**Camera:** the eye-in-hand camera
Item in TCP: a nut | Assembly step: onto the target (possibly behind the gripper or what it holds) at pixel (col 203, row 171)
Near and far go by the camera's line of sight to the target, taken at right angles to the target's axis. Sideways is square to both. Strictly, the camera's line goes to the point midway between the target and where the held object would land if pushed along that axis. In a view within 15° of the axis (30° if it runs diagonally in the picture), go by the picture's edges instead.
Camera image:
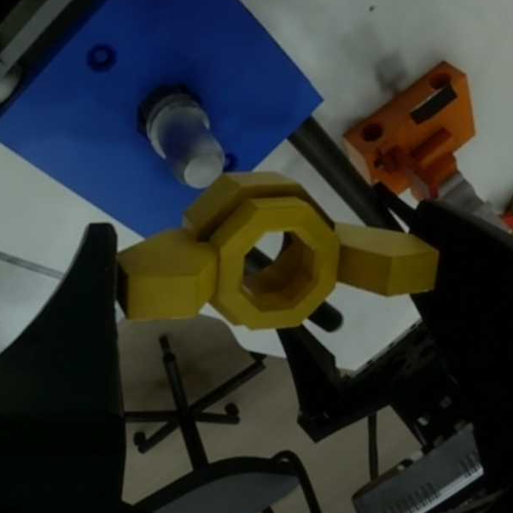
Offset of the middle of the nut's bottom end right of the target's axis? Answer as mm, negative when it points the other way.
+1
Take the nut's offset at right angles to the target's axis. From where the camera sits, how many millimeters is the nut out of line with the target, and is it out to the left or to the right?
1 mm, to the right
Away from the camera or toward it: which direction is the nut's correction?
Toward the camera.
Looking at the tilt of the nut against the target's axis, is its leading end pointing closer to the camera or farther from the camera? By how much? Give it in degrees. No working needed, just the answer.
Farther, 24.6°
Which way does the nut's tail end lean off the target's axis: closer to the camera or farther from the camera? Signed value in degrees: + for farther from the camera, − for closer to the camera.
-24.6
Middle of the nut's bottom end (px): (245, 236)
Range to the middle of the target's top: 15.8 cm
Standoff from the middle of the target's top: 26 mm
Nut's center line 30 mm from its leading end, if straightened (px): (293, 320)
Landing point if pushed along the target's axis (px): (212, 181)
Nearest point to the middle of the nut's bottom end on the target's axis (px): (236, 226)
